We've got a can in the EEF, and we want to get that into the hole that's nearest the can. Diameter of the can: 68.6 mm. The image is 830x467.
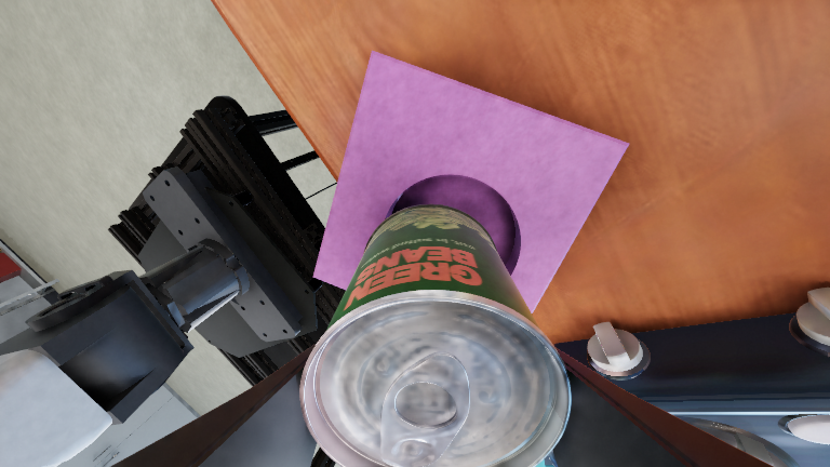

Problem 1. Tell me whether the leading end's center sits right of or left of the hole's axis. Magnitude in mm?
left, 6.8 mm
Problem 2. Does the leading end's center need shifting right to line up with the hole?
yes
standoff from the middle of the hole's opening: 5.8 mm
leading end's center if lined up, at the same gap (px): (448, 248)
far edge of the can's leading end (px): (418, 323)
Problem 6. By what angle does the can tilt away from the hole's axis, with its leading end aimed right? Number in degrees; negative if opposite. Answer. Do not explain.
-7
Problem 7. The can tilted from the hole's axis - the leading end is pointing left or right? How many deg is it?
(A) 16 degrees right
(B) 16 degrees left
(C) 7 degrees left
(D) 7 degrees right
C
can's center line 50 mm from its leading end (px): (431, 334)
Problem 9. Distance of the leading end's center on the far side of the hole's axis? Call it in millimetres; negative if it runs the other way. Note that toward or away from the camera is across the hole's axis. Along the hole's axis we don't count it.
+12.9
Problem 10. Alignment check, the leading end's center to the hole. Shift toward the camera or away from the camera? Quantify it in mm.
toward, 12.9 mm
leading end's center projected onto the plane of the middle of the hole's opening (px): (431, 264)
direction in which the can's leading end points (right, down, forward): [0.04, -0.35, 0.94]
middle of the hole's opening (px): (448, 244)
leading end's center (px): (429, 269)
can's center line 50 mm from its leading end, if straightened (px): (414, 326)
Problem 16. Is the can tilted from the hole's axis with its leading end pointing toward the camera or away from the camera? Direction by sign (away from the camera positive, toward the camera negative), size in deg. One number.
-2
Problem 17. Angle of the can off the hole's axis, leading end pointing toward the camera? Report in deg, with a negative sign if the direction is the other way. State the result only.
+2
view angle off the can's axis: 27 degrees
